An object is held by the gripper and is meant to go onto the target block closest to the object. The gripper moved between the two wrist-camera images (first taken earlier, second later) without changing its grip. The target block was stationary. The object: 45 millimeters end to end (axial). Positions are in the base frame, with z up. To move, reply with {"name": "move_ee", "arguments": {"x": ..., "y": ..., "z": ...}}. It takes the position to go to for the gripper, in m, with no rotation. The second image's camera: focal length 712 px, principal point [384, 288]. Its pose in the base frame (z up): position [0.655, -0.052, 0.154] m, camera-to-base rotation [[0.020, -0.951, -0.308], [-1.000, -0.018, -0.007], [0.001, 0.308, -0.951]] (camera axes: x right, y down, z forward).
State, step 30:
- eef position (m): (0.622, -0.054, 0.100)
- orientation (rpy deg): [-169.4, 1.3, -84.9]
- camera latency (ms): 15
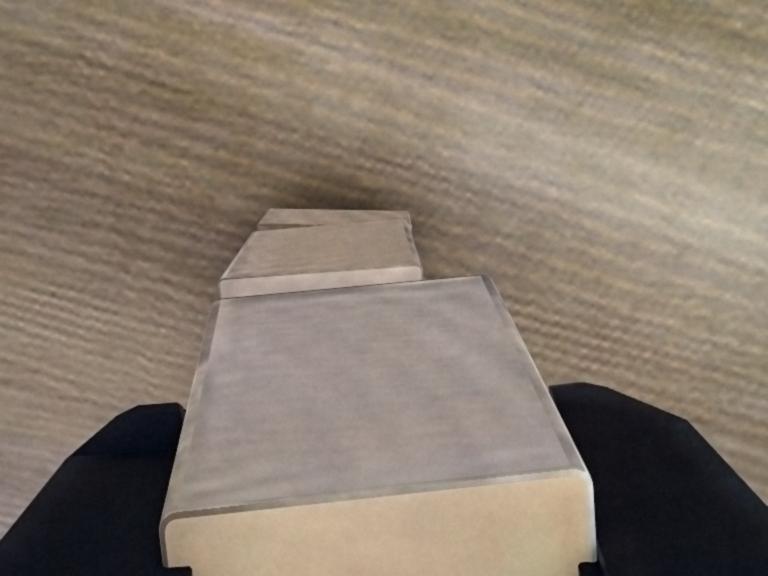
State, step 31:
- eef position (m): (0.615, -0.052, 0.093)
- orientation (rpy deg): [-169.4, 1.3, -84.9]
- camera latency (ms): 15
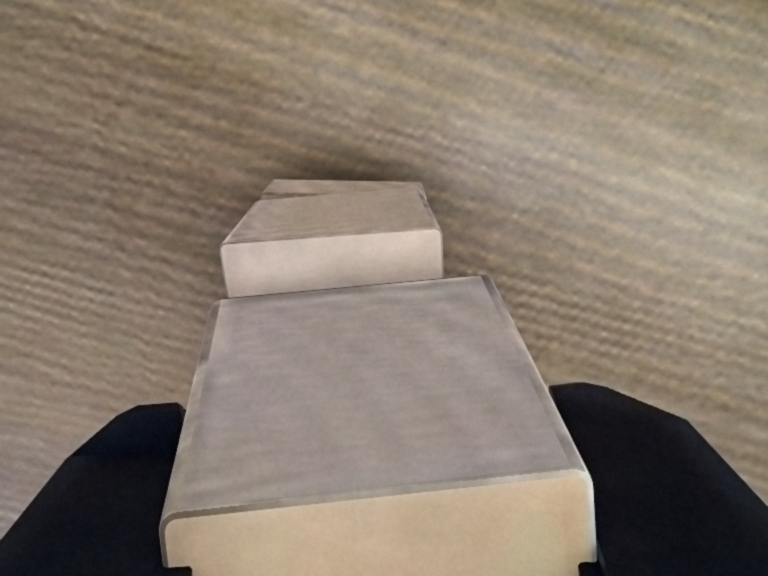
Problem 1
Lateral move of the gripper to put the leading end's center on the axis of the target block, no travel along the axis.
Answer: {"name": "move_ee", "arguments": {"x": 0.615, "y": -0.048, "z": 0.093}}
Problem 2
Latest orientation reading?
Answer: [-169.4, 1.3, -84.9]
